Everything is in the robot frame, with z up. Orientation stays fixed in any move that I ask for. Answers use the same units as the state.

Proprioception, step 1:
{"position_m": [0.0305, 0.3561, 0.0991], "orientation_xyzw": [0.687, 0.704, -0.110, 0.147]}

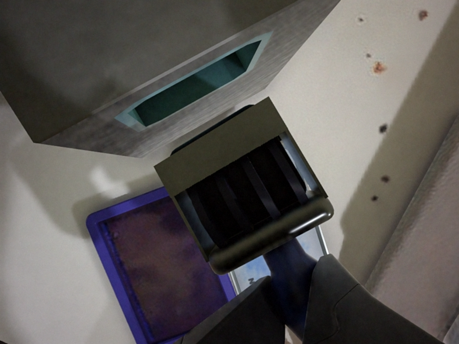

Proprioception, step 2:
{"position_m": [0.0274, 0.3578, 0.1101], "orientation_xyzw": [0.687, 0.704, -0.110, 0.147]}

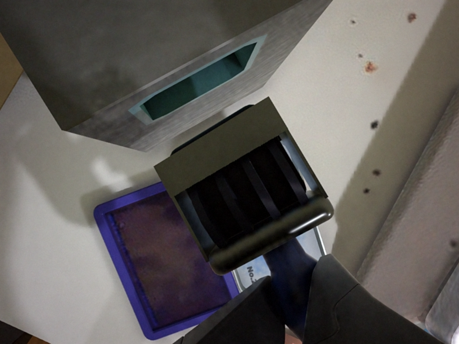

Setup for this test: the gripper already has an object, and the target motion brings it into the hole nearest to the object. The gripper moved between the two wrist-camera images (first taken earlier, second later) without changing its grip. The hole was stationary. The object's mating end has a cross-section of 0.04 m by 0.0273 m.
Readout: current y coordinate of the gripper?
0.3578
